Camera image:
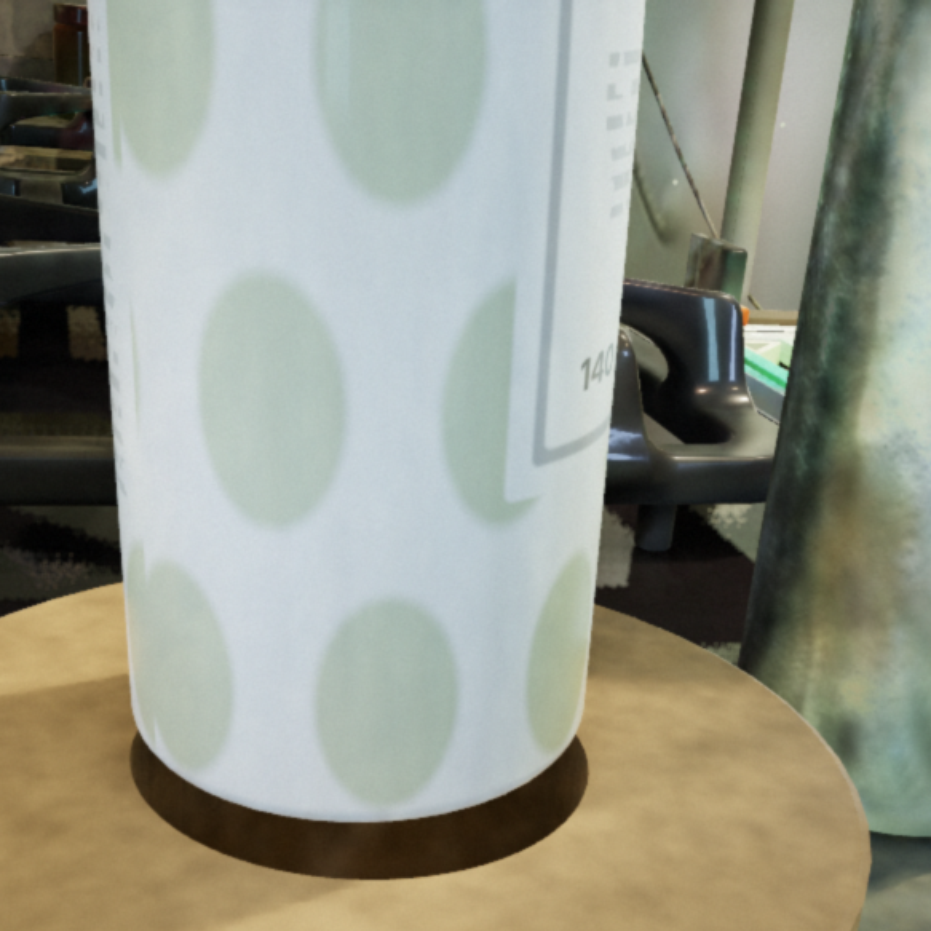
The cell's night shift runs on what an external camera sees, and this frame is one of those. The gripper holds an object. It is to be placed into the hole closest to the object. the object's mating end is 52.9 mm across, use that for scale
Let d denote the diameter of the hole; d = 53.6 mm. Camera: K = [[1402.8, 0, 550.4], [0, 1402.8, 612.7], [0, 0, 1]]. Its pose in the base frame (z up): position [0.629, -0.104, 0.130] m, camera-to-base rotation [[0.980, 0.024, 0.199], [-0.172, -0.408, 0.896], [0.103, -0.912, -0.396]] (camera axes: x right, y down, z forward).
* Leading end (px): (362, 706)
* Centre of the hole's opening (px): (365, 749)
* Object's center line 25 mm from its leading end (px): (365, 512)
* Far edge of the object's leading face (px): (368, 610)
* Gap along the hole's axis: 4.1 mm
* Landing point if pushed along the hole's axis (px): (361, 736)
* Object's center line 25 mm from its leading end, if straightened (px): (373, 509)

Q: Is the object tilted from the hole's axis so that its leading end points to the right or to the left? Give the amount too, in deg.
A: 2.1 deg right

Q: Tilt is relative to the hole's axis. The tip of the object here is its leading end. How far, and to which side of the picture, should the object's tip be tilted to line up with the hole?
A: 2.1° to the left

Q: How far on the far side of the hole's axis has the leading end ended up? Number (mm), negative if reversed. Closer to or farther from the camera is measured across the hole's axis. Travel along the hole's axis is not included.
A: 3.1

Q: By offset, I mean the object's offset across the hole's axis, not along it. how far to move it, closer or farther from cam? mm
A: closer, 3.1 mm

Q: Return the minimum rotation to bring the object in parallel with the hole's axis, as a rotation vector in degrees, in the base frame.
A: [-2, 2, 0]

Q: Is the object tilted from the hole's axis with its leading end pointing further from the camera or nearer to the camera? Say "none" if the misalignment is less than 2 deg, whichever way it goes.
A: Further

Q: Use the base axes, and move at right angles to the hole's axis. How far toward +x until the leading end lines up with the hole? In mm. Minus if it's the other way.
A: 0.3

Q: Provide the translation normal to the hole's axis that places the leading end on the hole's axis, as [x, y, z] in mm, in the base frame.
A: [0.3, -3.2, 0.0]
